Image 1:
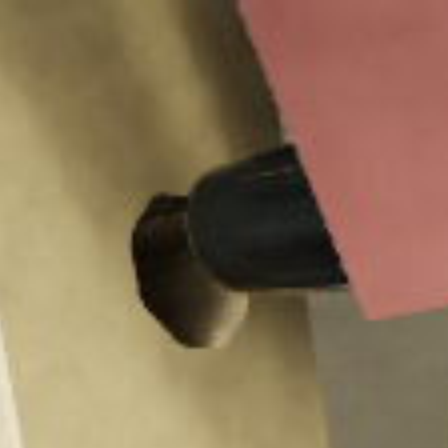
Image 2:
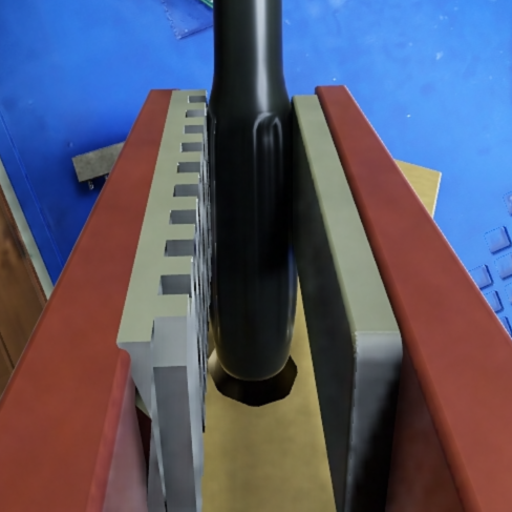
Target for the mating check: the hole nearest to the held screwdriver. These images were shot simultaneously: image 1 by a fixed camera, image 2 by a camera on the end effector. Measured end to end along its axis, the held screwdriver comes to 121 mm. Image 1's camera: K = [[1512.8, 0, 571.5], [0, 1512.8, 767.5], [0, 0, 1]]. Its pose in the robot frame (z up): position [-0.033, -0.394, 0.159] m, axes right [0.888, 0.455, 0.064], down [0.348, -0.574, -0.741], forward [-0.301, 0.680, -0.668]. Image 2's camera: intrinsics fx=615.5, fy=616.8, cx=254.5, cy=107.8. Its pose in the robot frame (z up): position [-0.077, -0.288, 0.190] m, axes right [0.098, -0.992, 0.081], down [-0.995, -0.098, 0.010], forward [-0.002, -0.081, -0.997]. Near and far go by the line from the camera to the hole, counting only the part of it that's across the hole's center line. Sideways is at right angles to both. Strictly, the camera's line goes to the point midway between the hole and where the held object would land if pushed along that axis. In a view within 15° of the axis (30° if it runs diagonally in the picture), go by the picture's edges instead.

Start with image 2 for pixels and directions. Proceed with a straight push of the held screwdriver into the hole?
Not yet. Tilt the held screwdriver's rear end 8.5° right and 5.7° to the near side, pivoting on its leading end. Move the held screwdriver 2.5 mm to the far side. Then guide it straight in.
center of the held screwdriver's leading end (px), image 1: (211,233)
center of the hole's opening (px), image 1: (191,272)
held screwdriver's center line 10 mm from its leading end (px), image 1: (315,218)
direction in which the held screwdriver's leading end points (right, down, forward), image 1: [-0.92, -0.02, 0.40]
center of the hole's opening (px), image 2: (252,367)
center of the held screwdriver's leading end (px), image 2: (253,362)
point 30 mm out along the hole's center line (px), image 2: (282,189)
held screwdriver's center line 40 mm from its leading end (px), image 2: (249,78)
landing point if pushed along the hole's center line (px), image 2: (250,381)
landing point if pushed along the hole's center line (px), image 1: (181,241)
